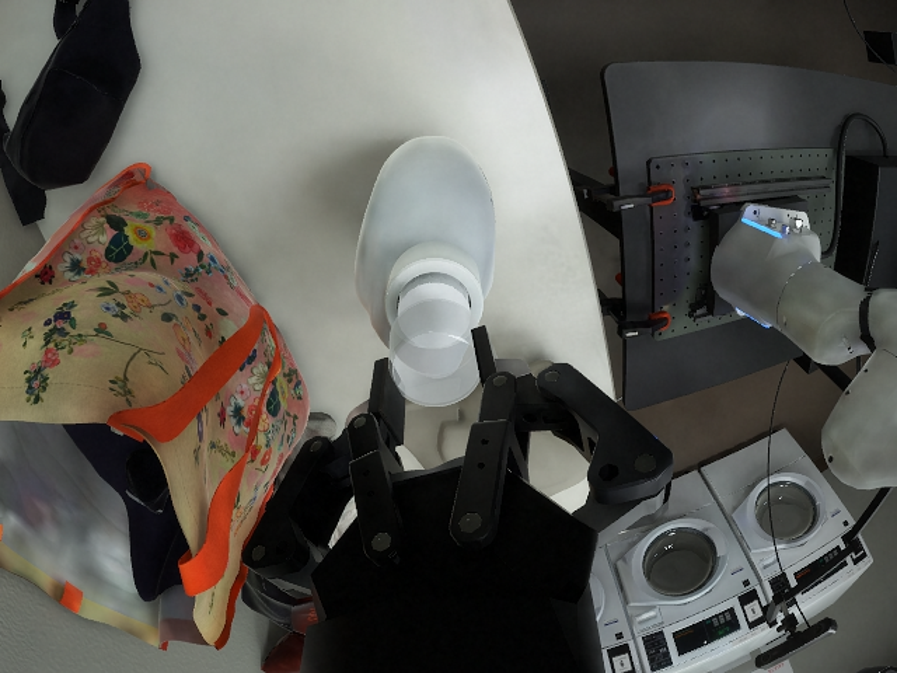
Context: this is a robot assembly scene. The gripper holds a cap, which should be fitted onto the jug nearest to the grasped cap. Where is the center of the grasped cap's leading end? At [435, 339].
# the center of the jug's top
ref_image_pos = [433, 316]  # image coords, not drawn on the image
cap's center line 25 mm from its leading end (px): [436, 370]
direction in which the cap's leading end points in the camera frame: [-0.05, -0.55, 0.83]
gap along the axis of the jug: 23.7 mm
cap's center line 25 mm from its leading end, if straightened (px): [436, 367]
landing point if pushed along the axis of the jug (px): [434, 316]

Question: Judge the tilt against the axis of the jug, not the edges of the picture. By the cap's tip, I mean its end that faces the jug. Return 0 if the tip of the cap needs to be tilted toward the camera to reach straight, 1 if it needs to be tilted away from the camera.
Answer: 1

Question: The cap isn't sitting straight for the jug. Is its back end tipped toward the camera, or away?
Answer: Away

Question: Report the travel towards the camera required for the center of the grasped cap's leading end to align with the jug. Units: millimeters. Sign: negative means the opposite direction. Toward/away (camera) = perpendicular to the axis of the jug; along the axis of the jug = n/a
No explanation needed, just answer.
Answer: -0.1
